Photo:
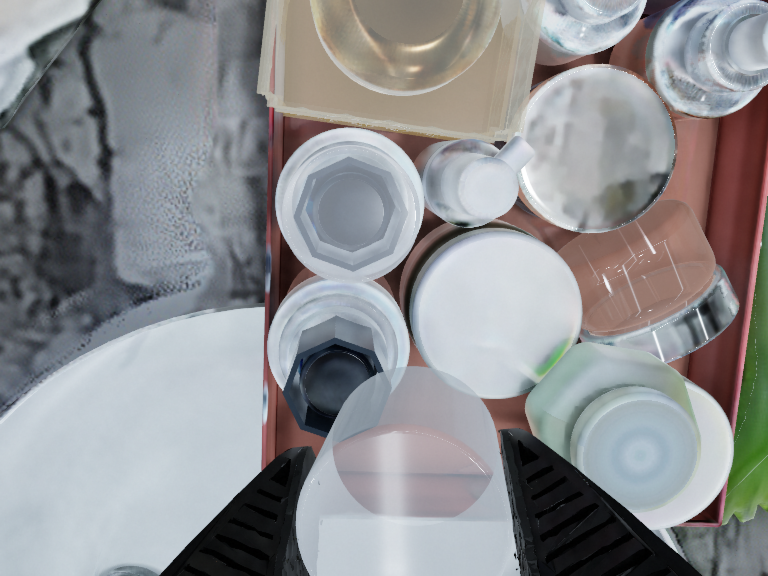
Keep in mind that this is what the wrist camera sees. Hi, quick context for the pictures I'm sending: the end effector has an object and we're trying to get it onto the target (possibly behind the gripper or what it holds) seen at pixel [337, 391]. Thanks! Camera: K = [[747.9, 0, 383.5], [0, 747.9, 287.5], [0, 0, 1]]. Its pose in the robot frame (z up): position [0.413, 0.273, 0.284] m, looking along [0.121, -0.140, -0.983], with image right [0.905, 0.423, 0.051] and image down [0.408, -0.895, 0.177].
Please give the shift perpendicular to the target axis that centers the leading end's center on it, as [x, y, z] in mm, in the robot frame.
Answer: [-13.1, -7.1, 0.0]
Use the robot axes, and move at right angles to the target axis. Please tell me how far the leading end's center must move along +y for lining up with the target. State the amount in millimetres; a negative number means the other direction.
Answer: -7.1
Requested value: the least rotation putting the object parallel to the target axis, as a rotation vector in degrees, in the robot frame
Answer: [-1, 8, 0]
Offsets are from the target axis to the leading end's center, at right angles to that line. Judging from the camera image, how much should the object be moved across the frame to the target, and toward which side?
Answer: 14.9 mm toward the left
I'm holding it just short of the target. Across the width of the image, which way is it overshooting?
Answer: To the right.
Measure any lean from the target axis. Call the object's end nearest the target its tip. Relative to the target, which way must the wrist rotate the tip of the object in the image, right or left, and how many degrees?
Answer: Left, 8 degrees
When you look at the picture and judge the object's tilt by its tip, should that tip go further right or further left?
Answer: The tip should go further left.
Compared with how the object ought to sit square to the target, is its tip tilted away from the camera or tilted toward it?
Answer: Away from the camera
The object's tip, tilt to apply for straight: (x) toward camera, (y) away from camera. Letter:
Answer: x
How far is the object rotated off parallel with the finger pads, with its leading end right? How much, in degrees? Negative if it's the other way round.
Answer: +1
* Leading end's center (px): (414, 447)
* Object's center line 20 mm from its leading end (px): (408, 489)
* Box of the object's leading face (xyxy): [332, 366, 497, 525]
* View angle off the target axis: 18°
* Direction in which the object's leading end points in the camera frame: [0.09, -0.13, 0.99]
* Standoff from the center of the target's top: 37.4 mm
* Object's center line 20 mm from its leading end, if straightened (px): (425, 494)
